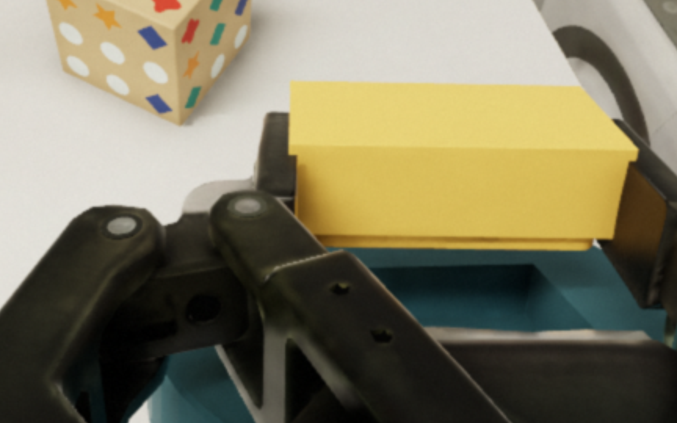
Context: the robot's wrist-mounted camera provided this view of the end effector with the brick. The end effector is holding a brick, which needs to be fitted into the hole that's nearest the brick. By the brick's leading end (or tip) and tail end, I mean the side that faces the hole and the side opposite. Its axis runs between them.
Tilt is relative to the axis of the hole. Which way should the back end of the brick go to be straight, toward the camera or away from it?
Away from the camera, by 8.0°.
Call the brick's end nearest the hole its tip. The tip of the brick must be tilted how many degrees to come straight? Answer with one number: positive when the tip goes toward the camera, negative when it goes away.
+8.0°
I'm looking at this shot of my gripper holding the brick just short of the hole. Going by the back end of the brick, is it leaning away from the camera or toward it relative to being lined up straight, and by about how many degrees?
Toward the camera, 8.0°
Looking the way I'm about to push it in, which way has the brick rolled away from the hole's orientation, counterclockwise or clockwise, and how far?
Clockwise, 8.2°.
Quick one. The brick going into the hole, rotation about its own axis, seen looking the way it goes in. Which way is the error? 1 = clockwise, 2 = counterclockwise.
1
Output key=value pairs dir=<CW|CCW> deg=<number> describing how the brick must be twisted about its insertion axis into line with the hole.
dir=CCW deg=8.2
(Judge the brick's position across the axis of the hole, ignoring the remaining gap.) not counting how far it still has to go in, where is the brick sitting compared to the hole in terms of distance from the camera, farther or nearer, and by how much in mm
nearer, 2 mm
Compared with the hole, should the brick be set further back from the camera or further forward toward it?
Further back
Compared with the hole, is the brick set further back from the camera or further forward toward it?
Further forward
